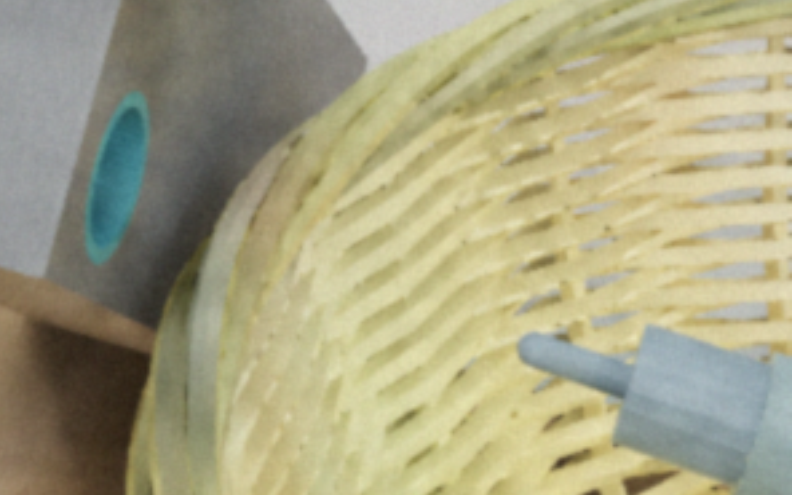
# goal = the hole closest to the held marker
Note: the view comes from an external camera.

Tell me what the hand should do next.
Swing the held marker's back end 4° up in the image and 5° towards the camera, pivoting on its leading end. Move the held marker 4.4 mm up in the image and 3.0 mm away from the camera. Then push it straight in.
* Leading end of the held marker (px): x=517, y=343
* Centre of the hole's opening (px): x=117, y=177
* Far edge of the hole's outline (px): x=137, y=183
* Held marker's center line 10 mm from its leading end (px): x=655, y=391
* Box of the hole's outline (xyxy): [90, 106, 143, 248]
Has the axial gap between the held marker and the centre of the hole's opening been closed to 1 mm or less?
No
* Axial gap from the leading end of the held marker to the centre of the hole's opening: 33.8 mm
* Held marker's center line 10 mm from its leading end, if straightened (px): x=657, y=382
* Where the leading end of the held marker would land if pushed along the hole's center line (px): x=95, y=226
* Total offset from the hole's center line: 5.3 mm
